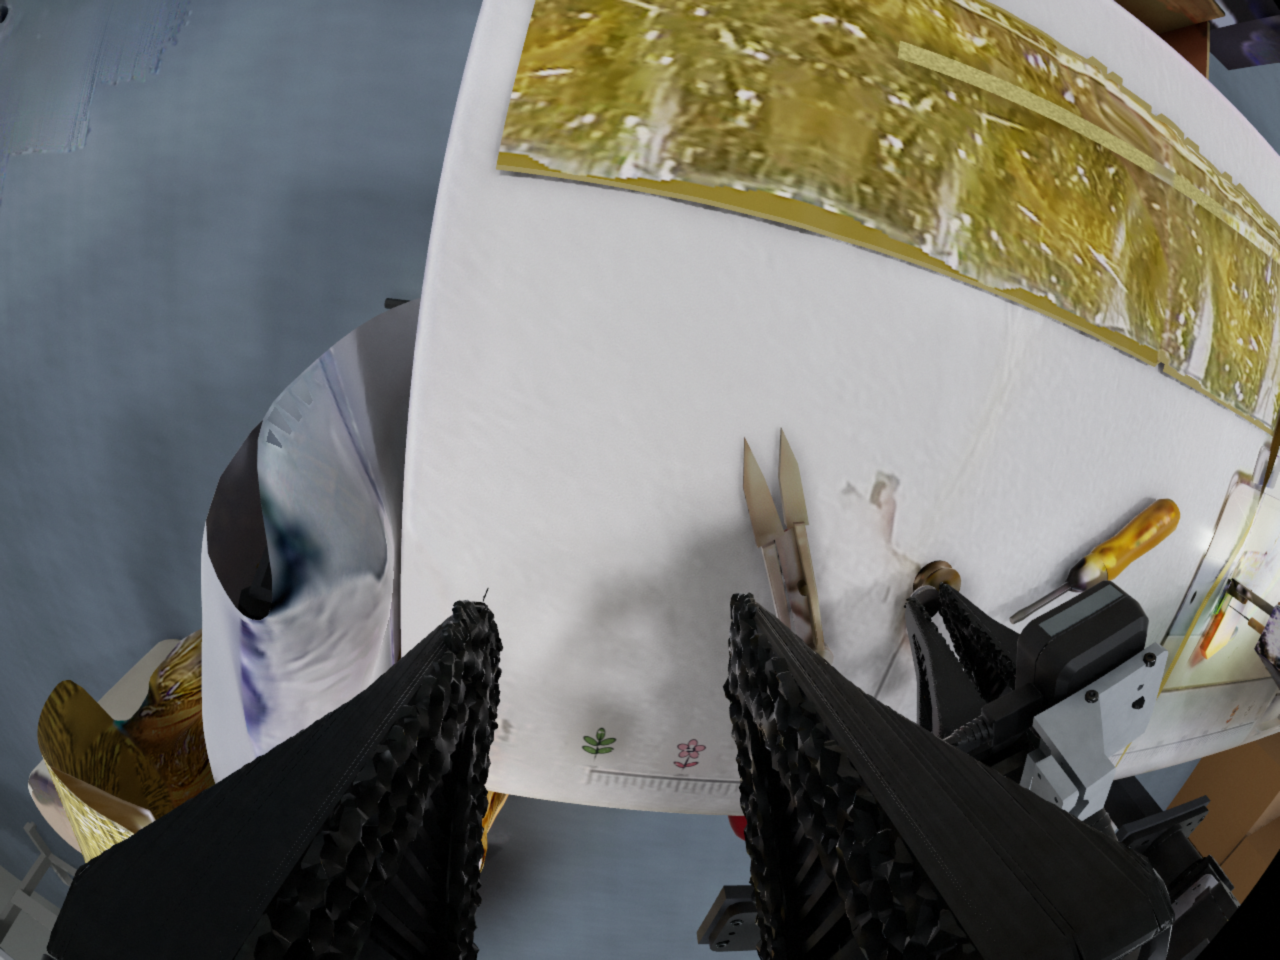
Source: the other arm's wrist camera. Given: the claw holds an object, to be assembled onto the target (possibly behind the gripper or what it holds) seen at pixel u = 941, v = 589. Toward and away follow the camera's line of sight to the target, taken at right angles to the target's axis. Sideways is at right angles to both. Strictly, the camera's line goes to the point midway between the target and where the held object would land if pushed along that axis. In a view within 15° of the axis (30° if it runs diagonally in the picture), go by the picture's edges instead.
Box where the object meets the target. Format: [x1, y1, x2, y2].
[840, 500, 970, 630]
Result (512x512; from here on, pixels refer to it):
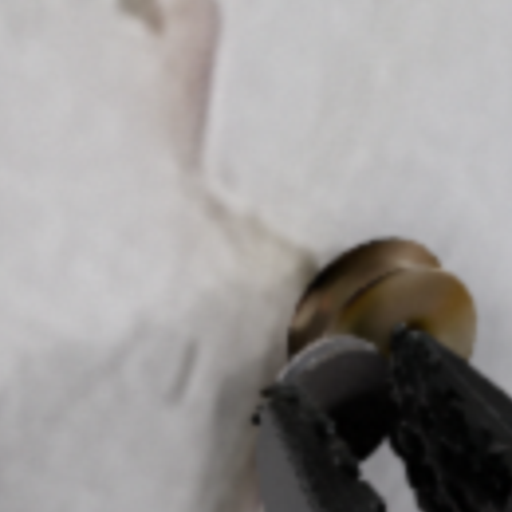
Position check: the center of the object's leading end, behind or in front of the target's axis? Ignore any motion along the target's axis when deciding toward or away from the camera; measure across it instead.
In front
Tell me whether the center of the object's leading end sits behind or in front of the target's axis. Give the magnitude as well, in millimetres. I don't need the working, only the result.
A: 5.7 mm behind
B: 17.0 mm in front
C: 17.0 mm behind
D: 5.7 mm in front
D
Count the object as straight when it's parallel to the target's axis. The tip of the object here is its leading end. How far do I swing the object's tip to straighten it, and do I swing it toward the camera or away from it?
4°, toward the camera
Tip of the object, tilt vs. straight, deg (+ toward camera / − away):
-4°
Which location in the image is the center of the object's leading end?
(326, 398)
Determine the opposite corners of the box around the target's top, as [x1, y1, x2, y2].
[315, 267, 477, 435]
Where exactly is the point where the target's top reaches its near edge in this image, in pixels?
(352, 300)
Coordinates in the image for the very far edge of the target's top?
(440, 403)
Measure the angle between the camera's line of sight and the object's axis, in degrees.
39 degrees
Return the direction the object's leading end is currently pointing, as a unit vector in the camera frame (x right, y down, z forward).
[-0.03, -0.26, 0.97]
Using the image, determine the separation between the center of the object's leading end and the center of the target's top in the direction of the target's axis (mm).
3.0 mm
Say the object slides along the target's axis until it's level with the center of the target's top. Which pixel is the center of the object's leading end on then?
(316, 386)
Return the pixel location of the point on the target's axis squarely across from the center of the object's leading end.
(409, 364)
